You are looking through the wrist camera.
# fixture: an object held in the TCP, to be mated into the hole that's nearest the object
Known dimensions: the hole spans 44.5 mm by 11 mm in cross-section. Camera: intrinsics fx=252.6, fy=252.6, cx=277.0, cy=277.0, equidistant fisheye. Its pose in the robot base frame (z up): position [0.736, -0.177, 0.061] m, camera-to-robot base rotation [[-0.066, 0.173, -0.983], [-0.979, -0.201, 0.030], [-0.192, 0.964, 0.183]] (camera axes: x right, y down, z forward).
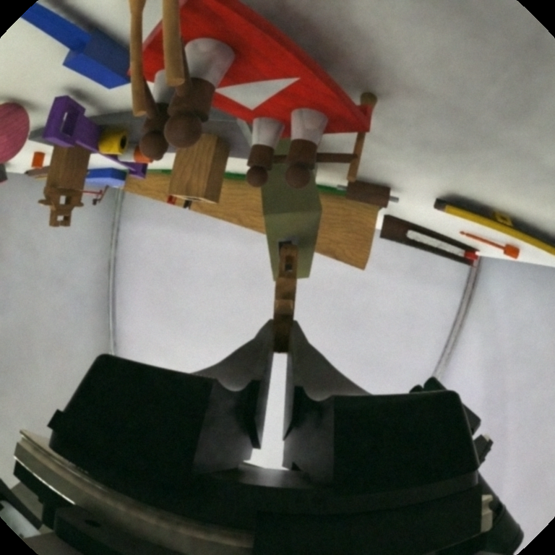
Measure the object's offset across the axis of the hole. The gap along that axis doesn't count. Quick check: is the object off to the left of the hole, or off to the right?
It's off to the right.

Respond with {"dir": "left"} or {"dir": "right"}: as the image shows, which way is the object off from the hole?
{"dir": "right"}

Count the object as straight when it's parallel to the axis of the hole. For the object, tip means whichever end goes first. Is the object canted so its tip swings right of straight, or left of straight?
Right

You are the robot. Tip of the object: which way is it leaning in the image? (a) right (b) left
a

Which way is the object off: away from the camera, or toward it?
toward

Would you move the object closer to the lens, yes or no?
No

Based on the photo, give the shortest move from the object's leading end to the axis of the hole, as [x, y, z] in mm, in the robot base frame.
[-14.3, -0.5, 8.9]

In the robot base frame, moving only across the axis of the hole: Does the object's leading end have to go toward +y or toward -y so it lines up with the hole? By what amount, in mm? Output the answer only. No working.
0 mm

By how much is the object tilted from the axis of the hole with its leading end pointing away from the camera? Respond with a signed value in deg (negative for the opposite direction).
-1.5

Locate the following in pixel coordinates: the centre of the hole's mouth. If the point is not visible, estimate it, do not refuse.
x=287, y=257

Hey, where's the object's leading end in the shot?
x=289, y=248

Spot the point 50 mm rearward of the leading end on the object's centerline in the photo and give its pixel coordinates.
x=282, y=333

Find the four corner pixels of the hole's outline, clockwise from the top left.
x=278, y=241, x=297, y=239, x=295, y=269, x=280, y=271

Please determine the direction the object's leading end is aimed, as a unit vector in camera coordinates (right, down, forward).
[0.09, -0.94, 0.32]

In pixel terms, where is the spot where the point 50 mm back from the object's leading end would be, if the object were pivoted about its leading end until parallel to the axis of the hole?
x=300, y=332

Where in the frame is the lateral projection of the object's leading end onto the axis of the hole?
x=288, y=260

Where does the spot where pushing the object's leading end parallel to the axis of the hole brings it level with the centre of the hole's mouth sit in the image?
x=289, y=245

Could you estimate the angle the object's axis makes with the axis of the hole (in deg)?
11.2°
